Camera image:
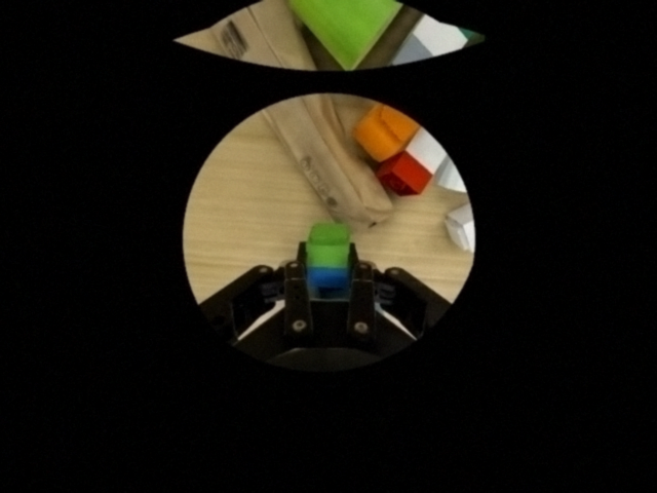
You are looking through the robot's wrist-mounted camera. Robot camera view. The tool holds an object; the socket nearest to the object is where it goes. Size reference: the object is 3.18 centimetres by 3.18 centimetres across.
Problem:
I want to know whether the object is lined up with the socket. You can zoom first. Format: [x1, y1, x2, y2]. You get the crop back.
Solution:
[270, 240, 380, 350]
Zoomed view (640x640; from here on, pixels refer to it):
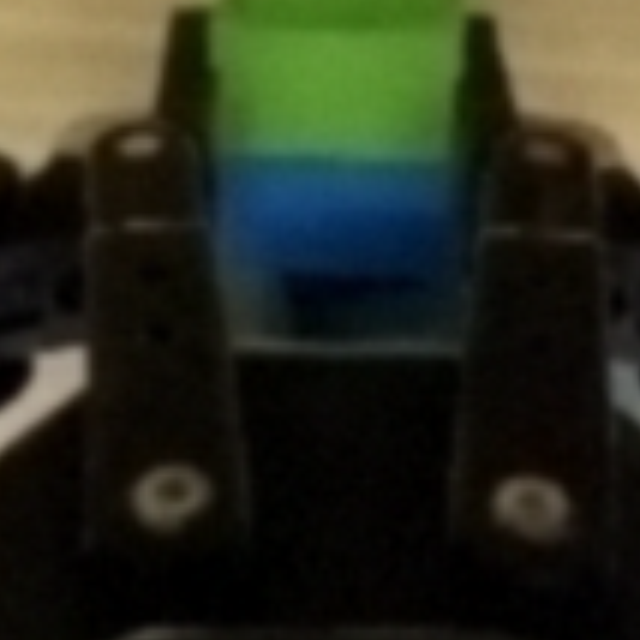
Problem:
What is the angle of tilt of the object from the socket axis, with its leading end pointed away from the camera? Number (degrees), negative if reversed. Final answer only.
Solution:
5
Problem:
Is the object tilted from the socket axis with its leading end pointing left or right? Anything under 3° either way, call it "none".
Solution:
left
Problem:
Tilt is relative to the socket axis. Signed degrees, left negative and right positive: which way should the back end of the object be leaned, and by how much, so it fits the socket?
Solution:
-11°
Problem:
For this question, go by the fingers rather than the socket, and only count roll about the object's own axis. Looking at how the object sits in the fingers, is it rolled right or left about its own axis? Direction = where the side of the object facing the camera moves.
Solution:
left
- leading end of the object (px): (347, 205)
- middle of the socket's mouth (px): (367, 266)
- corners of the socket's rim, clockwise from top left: (266, 226), (462, 187), (485, 312), (259, 356)
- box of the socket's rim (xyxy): [259, 187, 485, 356]
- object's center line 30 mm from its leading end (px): (346, 27)
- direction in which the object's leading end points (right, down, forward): [0.01, 0.87, 0.49]
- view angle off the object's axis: 53°
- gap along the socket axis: 11.6 mm
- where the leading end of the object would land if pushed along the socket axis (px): (364, 268)
